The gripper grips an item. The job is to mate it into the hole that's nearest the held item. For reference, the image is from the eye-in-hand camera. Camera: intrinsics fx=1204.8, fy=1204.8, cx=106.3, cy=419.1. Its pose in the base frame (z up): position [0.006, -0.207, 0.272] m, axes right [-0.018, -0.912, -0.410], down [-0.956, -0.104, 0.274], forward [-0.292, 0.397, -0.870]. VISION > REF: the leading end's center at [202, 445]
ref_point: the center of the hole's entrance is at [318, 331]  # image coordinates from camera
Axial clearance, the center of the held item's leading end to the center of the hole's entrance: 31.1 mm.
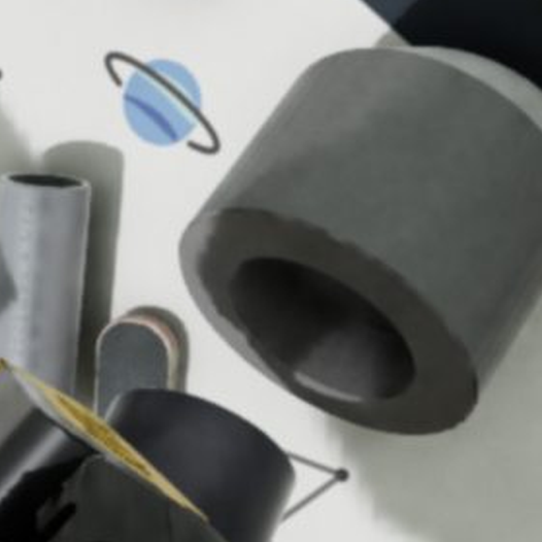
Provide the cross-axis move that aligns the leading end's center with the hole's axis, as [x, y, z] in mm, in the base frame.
[-3.7, -4.1, -1.5]
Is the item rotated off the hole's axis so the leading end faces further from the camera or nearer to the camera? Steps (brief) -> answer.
If it were straight, the item would be seen about 70° from end-on
It's seen about 65° from end-on
Its tail end leans 70 - 65 = 5° nearer to the camera, so its leading end points further from the camera
=> further
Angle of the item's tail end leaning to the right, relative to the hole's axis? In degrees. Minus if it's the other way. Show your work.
Leading end at [202, 445]
10 mm back along its center line: [179, 494]
If it were straight, that would be at [171, 491]
The difference has a component of 8.5 px to the right
At about 5.94 px/mm, that's 8.5 / 5.94 = 1.4 mm
Its tail end leans asin(1.4 / 10) = 8° that way, so its leading end points to the left
=> +8
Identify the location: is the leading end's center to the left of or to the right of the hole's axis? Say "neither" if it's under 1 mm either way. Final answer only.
left
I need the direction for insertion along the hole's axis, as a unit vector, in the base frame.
[0.63, -0.30, -0.71]
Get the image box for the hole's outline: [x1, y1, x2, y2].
[228, 257, 415, 399]
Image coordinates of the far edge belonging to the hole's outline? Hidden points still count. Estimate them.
[292, 368]
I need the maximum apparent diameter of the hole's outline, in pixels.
212 px
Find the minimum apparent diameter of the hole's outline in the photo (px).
99 px
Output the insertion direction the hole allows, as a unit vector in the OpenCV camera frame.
[0.56, -0.77, 0.31]
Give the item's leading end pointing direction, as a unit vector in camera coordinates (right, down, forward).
[0.42, -0.81, 0.40]
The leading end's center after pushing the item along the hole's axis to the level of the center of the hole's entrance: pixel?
[294, 311]
